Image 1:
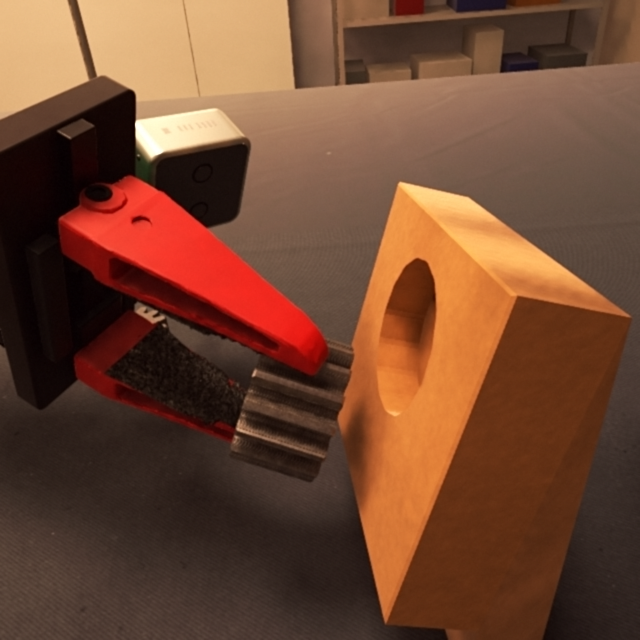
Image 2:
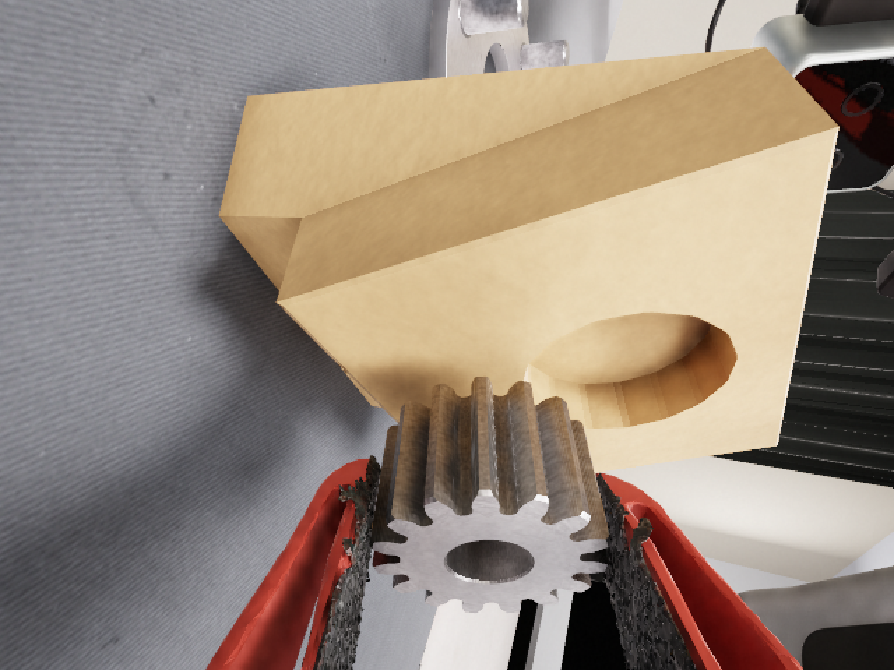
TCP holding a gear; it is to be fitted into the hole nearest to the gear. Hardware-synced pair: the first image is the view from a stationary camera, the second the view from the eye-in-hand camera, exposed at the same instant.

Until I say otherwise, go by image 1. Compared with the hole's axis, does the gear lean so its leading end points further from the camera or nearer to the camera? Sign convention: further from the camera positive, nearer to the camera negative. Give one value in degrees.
-8
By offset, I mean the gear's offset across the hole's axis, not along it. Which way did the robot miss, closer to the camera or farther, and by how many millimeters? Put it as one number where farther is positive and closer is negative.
+18.4 mm
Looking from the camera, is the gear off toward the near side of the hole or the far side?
Far side
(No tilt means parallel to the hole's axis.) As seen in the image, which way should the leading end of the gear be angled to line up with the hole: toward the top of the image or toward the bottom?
top
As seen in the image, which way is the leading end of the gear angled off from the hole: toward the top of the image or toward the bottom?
bottom
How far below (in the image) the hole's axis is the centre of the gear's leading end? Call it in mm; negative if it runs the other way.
25.1
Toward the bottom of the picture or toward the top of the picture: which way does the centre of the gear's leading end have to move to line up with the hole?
Up
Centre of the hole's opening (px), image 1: (403, 336)
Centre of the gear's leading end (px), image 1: (332, 413)
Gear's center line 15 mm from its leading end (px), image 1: (285, 398)
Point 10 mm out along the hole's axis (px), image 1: (368, 330)
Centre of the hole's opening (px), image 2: (624, 379)
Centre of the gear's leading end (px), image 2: (484, 446)
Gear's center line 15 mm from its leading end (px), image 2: (487, 509)
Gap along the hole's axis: 12.0 mm
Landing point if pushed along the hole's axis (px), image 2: (483, 397)
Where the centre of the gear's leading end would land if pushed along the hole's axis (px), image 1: (370, 419)
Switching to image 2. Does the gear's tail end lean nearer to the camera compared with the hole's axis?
Yes
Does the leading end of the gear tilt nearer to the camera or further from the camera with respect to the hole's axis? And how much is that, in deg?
12° further
